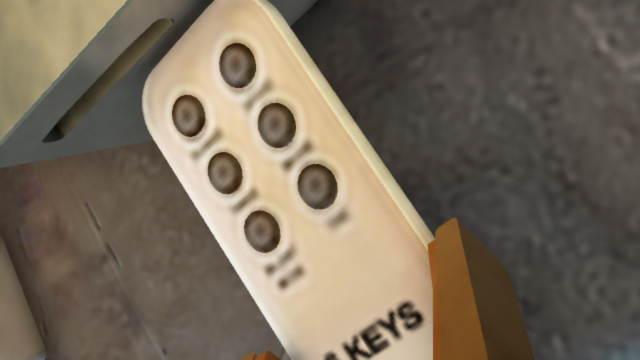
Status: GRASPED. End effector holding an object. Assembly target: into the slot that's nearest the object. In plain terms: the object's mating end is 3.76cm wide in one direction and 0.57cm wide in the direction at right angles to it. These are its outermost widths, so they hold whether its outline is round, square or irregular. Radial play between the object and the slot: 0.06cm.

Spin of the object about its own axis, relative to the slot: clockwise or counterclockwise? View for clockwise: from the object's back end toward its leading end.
Counterclockwise

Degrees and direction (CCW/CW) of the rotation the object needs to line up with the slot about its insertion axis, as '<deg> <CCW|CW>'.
6.1 CW

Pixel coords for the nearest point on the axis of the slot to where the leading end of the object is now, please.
[111, 94]

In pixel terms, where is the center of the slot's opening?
[104, 83]

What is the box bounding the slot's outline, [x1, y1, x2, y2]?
[42, 18, 173, 142]

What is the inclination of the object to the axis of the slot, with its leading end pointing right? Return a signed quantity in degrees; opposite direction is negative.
1.2

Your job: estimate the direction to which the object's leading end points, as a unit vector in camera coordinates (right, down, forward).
[-0.55, -0.82, 0.16]

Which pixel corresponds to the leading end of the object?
[185, 37]

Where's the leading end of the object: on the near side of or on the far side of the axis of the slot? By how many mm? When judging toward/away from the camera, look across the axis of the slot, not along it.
Near side, 4.3 mm

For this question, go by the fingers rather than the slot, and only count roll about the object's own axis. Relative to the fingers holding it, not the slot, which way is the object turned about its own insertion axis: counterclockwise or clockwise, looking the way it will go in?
Counterclockwise

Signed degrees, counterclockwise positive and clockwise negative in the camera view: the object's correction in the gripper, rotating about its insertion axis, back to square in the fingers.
-6.6°

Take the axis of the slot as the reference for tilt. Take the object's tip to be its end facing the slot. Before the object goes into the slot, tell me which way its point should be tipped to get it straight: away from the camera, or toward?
Toward

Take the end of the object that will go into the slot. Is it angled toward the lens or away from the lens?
Away from the lens

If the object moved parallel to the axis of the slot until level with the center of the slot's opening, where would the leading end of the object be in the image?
[178, 26]

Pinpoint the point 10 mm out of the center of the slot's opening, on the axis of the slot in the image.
[132, 125]

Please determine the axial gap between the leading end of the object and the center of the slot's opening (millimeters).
2.6 mm
